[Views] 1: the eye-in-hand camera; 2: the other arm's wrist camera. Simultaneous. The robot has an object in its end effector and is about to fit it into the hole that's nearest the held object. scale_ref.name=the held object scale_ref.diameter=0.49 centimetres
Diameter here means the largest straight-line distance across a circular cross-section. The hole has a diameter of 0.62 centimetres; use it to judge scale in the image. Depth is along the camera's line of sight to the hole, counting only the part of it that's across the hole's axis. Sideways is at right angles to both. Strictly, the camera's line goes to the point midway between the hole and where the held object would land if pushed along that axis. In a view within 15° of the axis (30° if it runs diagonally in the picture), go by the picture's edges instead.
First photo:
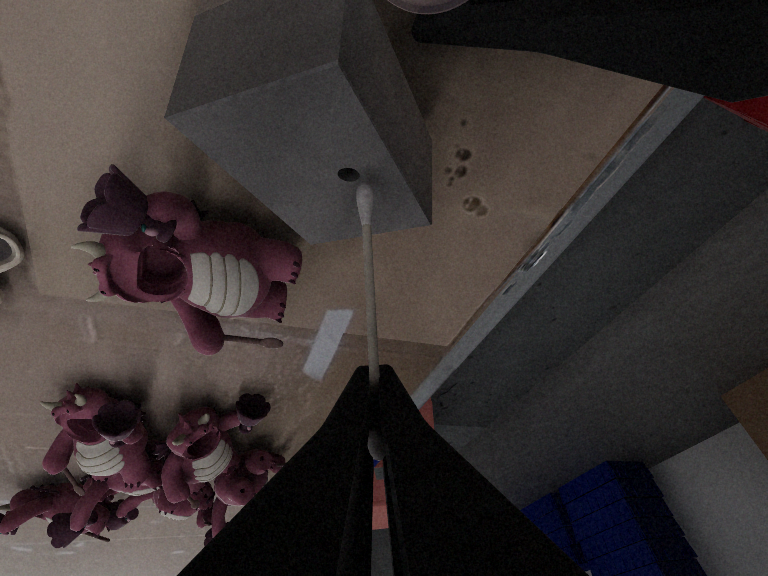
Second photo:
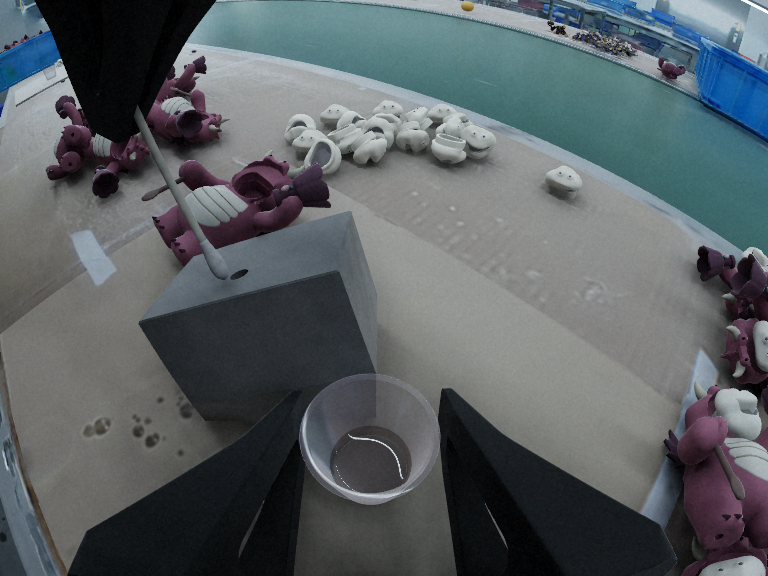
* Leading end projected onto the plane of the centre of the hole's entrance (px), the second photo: [227, 282]
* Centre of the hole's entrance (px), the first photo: [348, 174]
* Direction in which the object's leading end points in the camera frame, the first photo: [-0.06, -0.93, 0.35]
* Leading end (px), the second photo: [225, 279]
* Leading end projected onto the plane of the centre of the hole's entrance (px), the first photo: [364, 178]
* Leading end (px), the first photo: [364, 182]
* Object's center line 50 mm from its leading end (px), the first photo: [373, 358]

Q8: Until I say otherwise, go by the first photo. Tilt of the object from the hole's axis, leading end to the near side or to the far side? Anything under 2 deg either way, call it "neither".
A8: neither
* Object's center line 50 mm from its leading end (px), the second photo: [144, 129]

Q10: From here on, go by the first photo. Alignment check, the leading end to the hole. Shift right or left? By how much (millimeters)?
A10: Left, 5 mm

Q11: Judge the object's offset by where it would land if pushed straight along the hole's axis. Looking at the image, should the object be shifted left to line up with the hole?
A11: Yes
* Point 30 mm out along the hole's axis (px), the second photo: [200, 184]
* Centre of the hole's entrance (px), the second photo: [239, 274]

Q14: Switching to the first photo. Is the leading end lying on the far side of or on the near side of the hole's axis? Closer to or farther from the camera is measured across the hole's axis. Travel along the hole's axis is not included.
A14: Far side

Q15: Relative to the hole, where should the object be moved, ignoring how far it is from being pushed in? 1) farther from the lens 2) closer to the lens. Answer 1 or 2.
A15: 2

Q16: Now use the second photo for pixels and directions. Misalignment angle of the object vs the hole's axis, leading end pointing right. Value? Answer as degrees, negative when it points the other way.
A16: 5

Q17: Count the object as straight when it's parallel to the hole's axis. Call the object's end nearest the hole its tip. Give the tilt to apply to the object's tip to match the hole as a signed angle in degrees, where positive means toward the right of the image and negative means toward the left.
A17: -5°

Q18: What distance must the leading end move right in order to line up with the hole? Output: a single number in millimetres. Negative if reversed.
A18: 4

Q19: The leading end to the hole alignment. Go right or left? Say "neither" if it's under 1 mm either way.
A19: Right
